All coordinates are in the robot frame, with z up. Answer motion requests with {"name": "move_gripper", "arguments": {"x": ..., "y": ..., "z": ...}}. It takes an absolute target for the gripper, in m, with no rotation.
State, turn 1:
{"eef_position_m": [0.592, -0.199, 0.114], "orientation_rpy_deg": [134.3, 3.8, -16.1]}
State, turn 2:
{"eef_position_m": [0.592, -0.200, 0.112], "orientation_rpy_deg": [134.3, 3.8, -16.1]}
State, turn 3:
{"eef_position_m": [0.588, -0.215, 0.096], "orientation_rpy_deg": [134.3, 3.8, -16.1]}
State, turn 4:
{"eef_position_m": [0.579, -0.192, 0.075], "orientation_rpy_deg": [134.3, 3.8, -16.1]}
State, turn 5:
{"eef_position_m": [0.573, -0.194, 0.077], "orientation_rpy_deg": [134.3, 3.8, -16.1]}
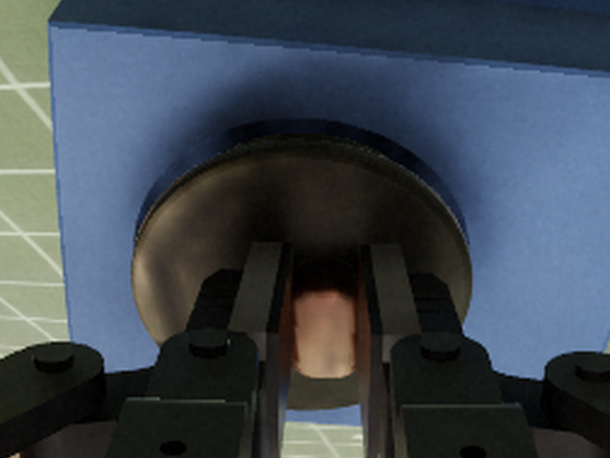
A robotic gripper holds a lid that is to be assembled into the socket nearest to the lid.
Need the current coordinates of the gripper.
[0.573, -0.194, 0.077]

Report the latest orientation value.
[134.3, 3.8, -16.1]
